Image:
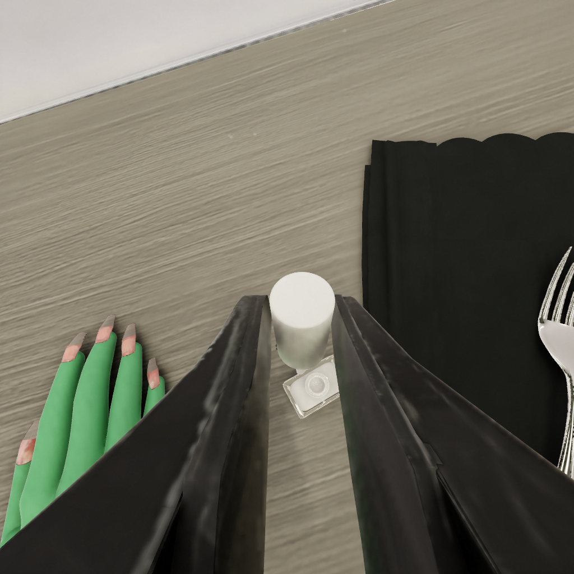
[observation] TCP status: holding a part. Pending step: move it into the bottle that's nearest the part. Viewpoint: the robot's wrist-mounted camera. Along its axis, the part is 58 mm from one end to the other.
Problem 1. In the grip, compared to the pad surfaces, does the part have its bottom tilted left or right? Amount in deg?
left, 2°

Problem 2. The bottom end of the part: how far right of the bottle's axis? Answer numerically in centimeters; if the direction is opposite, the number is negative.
-0.59

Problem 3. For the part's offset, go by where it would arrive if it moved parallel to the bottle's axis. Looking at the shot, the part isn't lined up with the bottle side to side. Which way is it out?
Left

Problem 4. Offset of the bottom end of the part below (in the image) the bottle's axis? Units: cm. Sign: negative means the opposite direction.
-0.43

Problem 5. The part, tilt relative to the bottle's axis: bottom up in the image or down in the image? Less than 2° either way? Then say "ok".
down

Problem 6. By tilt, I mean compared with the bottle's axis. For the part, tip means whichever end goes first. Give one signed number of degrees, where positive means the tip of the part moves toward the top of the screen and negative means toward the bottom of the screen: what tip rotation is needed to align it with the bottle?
13
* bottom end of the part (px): [301, 371]
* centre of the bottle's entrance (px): [317, 385]
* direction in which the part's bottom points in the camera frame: [0.04, 0.55, 0.84]
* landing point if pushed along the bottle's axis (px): [304, 375]
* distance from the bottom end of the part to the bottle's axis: 0.73 cm
